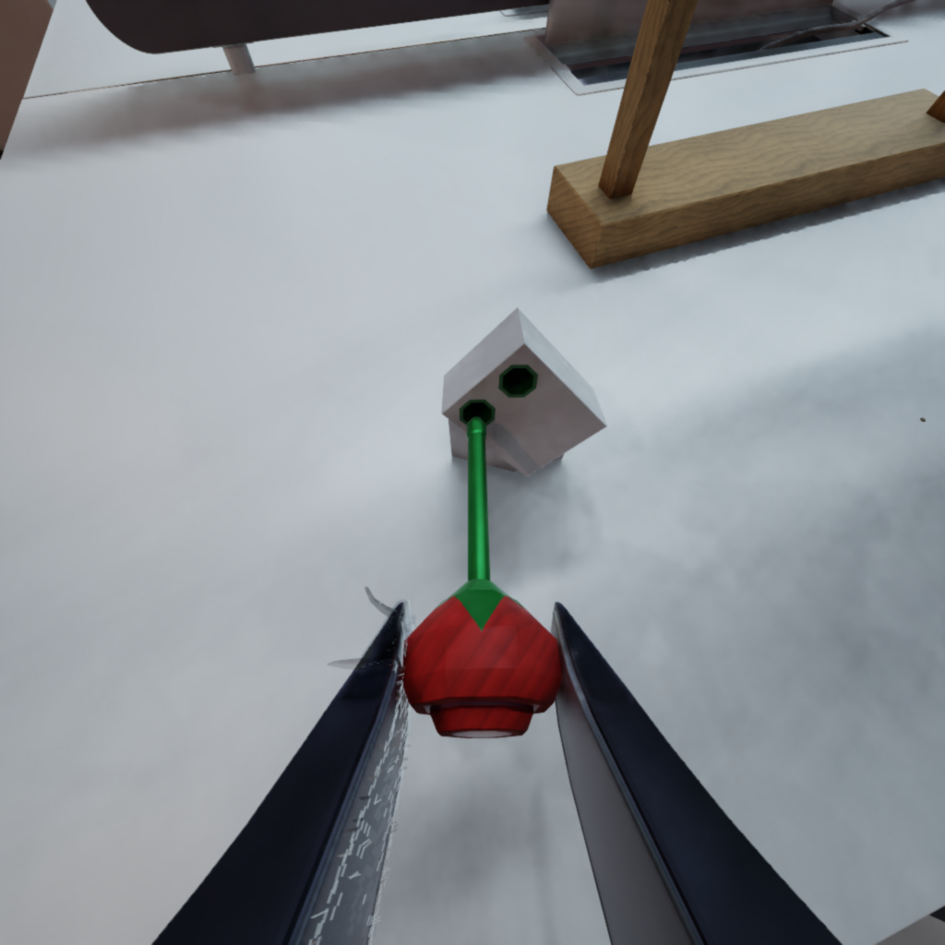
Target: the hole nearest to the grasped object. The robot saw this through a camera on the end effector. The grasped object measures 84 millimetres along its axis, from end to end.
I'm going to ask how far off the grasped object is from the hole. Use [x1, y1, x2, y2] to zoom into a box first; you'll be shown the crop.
[400, 370, 550, 520]
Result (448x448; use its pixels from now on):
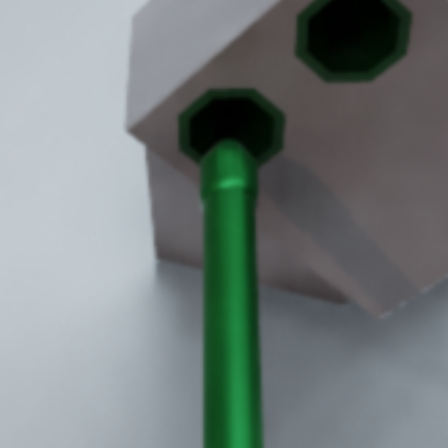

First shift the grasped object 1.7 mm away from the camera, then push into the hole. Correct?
No. Swing the grasped object's tail end 5 deg towards the camera, pivoting on its leading end. Then make that move, and push it straight in.
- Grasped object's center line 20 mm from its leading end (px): [230, 291]
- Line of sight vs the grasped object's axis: 44 deg
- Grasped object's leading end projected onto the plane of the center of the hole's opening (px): [227, 120]
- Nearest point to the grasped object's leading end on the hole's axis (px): [232, 158]
